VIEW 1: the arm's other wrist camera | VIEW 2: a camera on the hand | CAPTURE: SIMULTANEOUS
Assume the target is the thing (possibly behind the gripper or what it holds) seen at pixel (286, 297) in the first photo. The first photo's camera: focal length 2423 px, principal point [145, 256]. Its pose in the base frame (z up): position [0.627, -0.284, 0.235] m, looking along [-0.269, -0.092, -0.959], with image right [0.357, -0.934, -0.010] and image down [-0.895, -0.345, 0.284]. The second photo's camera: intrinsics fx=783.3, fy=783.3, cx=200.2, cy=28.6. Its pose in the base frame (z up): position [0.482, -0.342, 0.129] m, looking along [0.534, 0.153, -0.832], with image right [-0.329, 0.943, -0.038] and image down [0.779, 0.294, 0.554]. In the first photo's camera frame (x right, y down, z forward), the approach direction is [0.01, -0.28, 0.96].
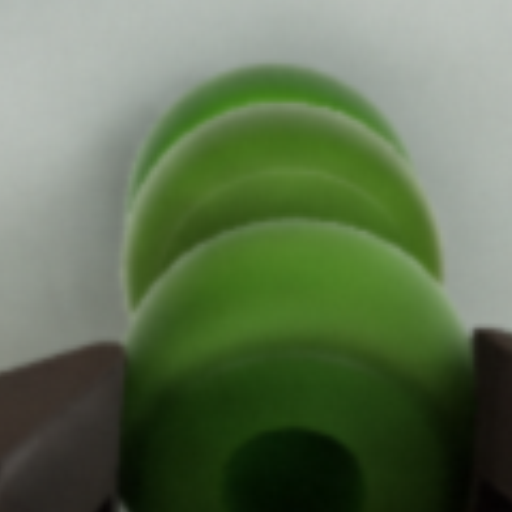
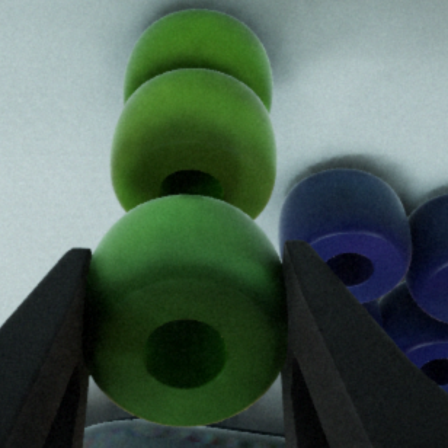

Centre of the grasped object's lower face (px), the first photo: [297, 349]
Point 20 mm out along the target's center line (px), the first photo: [298, 374]
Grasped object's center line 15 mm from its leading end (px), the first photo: [294, 460]
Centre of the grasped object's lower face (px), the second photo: [185, 265]
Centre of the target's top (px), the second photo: [191, 194]
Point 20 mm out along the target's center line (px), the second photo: [184, 296]
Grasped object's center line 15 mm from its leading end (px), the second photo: [185, 335]
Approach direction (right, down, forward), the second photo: [0.04, -0.55, 0.83]
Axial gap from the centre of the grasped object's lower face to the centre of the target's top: 0.014 m
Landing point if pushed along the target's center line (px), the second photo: [190, 194]
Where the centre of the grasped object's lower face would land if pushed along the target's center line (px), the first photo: [289, 295]
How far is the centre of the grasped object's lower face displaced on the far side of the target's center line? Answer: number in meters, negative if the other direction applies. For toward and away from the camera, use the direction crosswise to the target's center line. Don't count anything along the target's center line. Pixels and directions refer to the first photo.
0.000
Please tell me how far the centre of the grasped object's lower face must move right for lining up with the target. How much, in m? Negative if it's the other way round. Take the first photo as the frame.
0.000
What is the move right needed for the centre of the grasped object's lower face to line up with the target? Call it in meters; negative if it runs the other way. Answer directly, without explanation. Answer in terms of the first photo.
0.000
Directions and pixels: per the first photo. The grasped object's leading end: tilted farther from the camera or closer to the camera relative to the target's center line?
Closer
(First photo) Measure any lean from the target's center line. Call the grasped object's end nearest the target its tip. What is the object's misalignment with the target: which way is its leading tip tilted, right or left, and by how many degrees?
Right, 6 degrees
